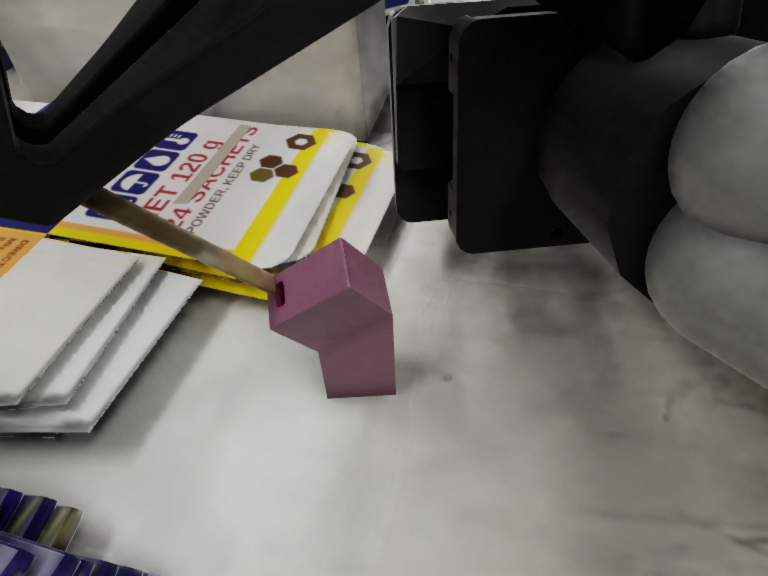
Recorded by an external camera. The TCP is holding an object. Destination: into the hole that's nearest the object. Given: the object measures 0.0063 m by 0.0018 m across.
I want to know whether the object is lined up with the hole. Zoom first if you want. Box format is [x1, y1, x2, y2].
[210, 220, 310, 320]
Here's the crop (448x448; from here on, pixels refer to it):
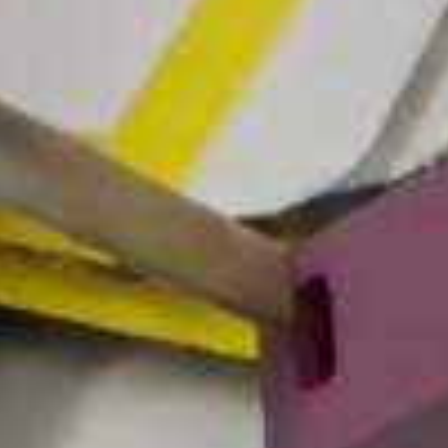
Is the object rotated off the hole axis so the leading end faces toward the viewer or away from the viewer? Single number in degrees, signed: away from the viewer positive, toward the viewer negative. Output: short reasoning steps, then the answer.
If it were straight, the object would be seen about 51° from end-on
It's seen about 49° from end-on
Its rear end leans 51 - 49 = 2° toward the viewer, so its leading end points away from the viewer
Answer: +2
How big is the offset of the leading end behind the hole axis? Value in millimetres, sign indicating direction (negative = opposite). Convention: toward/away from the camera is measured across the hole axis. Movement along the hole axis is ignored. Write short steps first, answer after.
Leading end at (277, 289), hole at (313, 332)
Gap along the axis ≈ 0.7 mm
Pushed straight in, it lands at (285, 294)
Its miss has a component of 43.0 px away from the viewer
Scale that way ≈ 10.83 px/mm
Offset = 43.0 / 10.83 = 4.0 mm
Answer: +4.0
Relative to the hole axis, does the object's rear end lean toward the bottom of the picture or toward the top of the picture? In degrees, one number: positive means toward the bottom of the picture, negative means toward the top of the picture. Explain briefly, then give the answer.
Leading end at (277, 289)
10 mm back along its center line: (155, 229)
If it were straight, that would be at (154, 221)
The difference has a component of 6.7 px toward the bottom of the picture
At about 17.77 px/mm, that's 6.7 / 17.77 = 0.4 mm
Its rear end leans asin(0.4 / 10) = 2° that way, so its leading end points toward the top of the picture
Answer: +2
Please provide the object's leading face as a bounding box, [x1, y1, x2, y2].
[262, 244, 292, 336]
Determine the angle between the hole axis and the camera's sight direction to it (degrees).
50
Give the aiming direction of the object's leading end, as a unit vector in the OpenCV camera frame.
[0.53, 0.34, 0.78]
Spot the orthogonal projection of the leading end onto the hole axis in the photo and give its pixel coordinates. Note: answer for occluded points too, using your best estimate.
(305, 328)
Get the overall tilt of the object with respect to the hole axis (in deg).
3
